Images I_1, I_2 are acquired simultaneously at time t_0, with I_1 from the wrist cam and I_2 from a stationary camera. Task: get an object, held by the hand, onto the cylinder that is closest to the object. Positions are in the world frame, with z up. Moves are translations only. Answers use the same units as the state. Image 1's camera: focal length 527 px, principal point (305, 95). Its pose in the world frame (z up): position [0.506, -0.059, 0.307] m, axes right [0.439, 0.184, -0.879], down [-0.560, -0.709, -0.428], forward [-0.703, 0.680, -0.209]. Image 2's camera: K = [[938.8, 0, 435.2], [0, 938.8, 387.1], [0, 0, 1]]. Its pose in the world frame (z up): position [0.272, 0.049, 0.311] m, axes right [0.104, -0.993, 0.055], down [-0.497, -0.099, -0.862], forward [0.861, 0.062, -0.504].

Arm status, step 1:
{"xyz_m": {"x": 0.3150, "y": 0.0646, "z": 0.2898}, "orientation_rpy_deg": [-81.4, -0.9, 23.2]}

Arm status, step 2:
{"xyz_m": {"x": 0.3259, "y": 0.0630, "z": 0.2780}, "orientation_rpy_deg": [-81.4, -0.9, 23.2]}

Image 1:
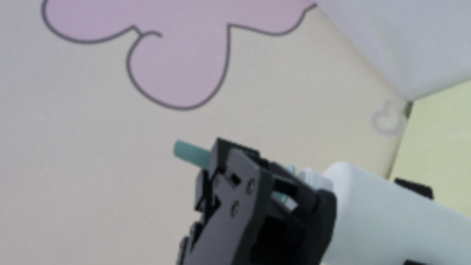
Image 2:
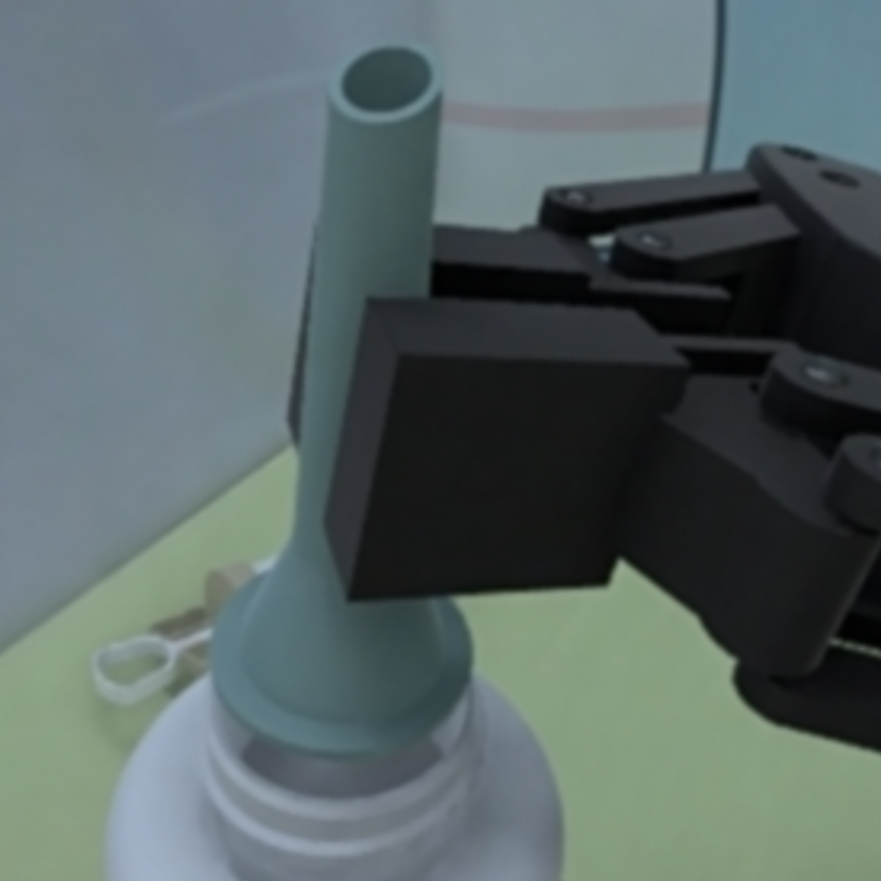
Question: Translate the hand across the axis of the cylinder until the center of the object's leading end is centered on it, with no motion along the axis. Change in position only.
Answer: {"x": 0.0001, "y": -0.0001, "z": 0.0000}
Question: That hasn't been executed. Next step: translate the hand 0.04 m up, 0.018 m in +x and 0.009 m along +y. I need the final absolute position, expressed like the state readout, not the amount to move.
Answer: {"x": 0.3439, "y": 0.0720, "z": 0.3180}
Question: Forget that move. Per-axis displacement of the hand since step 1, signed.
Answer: {"x": 0.0109, "y": -0.0016, "z": -0.0118}
